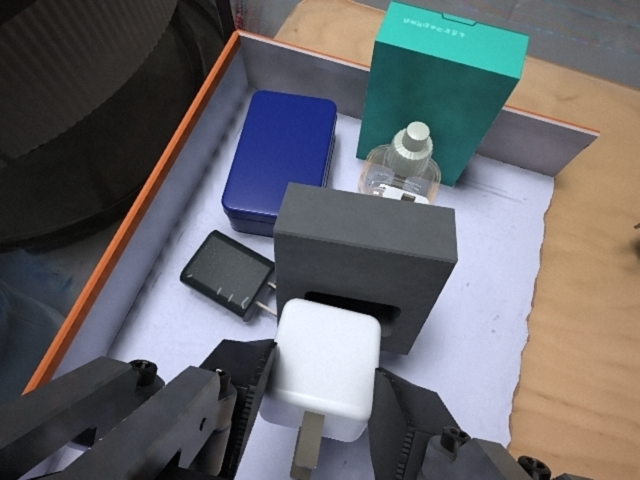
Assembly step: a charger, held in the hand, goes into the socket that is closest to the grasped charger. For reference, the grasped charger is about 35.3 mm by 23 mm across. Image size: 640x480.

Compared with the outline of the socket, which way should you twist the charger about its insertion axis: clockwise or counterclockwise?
Twist it counterclockwise.

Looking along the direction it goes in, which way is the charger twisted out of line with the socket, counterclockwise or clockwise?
It's twisted 5° clockwise out of line.

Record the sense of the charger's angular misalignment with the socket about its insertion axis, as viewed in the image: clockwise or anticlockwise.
clockwise

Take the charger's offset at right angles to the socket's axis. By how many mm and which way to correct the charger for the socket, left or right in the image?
7 mm right

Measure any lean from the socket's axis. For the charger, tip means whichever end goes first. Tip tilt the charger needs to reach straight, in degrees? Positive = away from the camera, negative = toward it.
-6°

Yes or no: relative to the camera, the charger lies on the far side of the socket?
No
